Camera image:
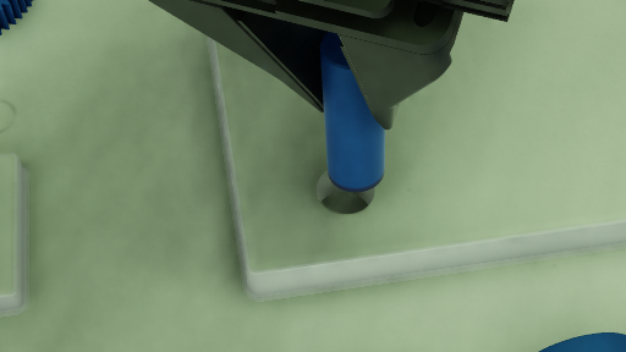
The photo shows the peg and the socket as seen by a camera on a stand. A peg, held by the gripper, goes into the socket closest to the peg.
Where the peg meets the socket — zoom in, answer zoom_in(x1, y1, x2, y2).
zoom_in(250, 40, 500, 290)
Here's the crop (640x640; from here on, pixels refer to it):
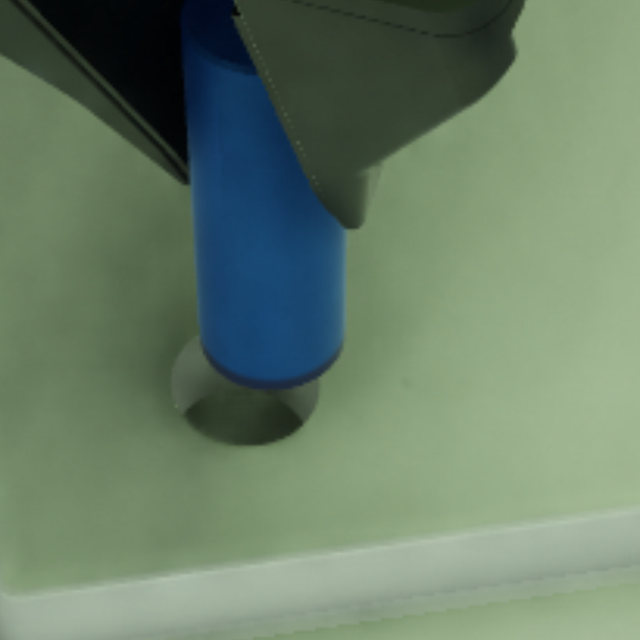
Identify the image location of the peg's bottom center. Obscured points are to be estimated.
(272, 334)
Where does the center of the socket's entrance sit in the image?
(245, 382)
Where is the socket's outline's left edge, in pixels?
(171, 377)
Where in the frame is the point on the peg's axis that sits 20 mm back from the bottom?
(268, 214)
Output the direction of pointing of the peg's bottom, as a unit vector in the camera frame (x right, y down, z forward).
[0.06, 0.62, 0.78]
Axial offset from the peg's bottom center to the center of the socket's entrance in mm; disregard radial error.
11.5 mm
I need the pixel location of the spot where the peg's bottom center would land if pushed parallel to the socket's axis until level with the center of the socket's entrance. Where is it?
(267, 394)
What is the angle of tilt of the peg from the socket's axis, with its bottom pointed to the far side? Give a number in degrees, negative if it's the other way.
-2
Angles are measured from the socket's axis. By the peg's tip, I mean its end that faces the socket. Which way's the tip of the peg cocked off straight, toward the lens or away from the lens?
Toward
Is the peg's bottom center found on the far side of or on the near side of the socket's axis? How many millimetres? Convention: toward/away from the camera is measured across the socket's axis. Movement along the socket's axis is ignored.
1.3 mm to the near side
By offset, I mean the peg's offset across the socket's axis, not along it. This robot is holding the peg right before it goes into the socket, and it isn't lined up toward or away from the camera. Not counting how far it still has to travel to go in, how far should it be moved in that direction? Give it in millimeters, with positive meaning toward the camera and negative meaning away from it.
-1.3 mm
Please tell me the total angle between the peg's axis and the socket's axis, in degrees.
5
